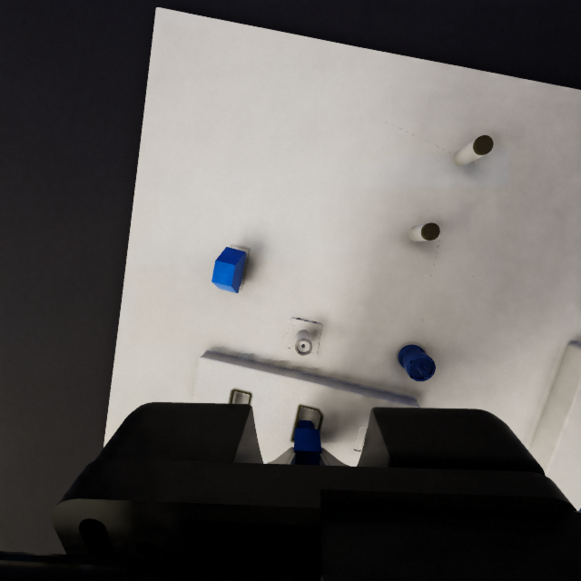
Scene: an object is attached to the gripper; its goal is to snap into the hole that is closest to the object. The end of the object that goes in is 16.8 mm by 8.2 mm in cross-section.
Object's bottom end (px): [306, 434]
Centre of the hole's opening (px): [307, 426]
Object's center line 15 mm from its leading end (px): [307, 454]
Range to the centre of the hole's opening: 17.1 cm
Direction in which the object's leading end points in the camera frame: [0.04, -0.16, 0.99]
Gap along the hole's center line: 0.3 mm
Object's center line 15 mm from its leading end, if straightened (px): [306, 454]
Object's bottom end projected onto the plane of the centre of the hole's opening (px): [306, 434]
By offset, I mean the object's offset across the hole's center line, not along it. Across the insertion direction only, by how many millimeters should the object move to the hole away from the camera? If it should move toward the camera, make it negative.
-4.7 mm
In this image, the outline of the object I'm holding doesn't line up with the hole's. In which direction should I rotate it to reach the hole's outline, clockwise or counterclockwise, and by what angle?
Clockwise, 11°.
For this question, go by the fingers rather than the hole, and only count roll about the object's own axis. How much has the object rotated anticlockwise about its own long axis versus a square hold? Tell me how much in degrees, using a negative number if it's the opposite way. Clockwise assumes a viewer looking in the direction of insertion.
0
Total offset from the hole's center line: 4.7 mm
